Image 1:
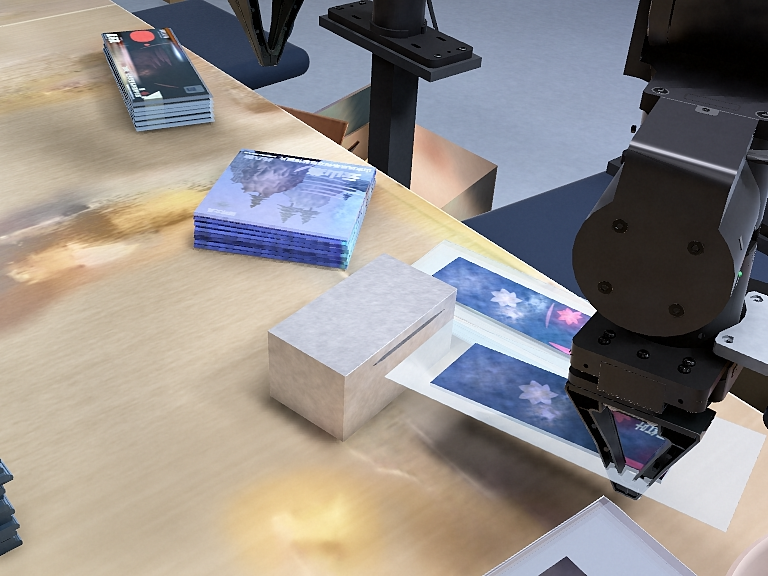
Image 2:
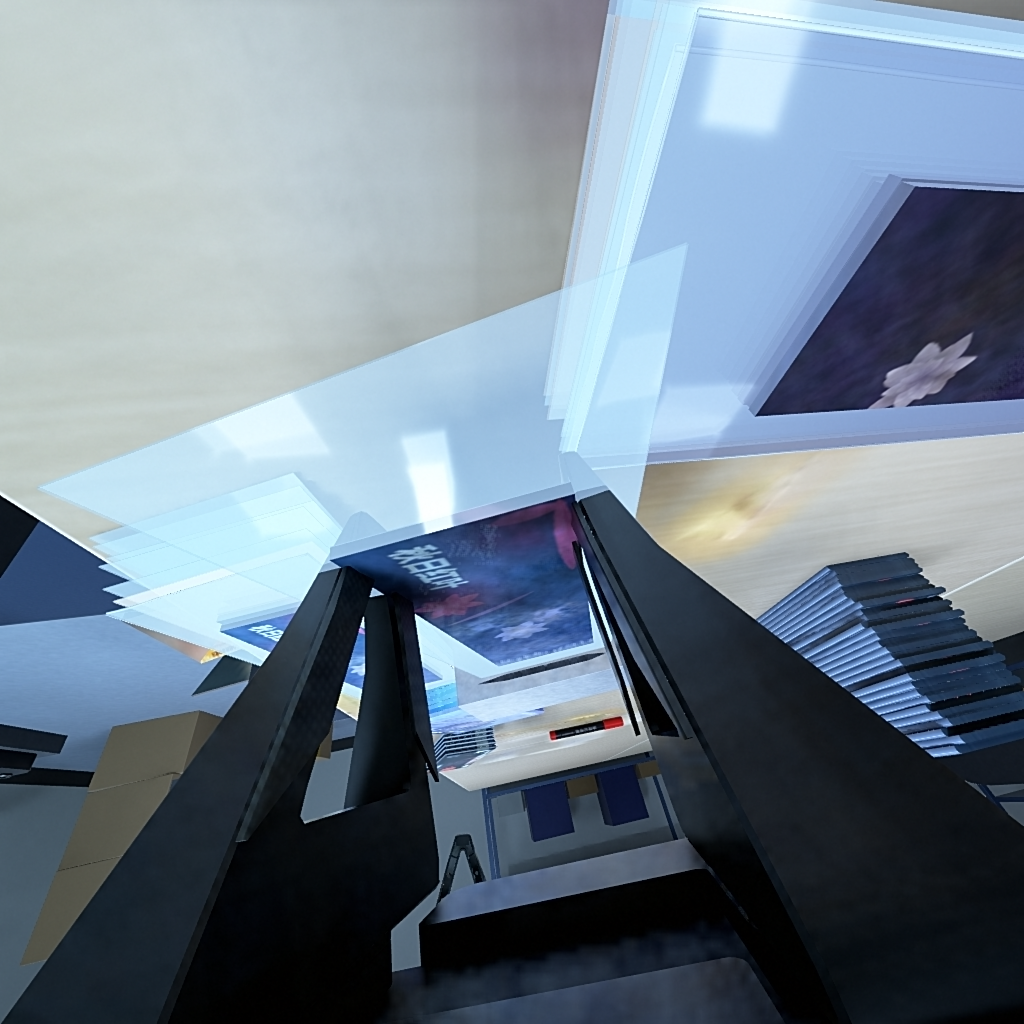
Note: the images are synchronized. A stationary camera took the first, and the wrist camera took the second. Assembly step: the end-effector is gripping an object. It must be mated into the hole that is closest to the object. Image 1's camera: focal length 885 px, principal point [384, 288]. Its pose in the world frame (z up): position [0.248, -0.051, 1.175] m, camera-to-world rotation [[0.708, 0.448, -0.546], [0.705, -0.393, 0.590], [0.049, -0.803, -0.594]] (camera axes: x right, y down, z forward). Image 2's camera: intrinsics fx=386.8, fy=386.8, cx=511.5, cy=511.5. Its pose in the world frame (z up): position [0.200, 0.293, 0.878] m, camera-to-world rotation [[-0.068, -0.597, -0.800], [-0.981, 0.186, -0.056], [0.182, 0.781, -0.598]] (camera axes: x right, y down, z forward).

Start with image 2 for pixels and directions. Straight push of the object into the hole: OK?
Not yet. Swing the object's tail end 6° toward the top of the picture, pivoting on its leading end. Move the object 3.2 mm left and 1.1 mm toward the bottom of the picture. Then push it straight in.

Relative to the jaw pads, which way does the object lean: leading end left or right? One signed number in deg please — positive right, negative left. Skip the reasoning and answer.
-1
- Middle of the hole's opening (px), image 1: [410, 336]
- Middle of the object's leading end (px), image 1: [419, 346]
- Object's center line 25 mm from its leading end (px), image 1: [453, 360]
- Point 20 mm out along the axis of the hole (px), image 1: [436, 349]
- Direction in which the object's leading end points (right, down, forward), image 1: [-0.80, -0.31, 0.51]
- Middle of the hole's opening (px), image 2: [541, 668]
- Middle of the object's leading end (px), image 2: [545, 661]
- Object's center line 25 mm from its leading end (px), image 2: [539, 654]
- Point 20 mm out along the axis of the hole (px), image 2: [537, 659]
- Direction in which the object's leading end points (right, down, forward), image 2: [0.19, 0.49, 0.85]
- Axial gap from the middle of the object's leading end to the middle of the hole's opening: 9.8 mm
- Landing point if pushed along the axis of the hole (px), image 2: [547, 666]
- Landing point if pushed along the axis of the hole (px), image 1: [407, 339]

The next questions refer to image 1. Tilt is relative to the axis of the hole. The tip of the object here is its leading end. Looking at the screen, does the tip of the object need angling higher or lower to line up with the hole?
Higher

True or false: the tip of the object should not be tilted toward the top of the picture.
False
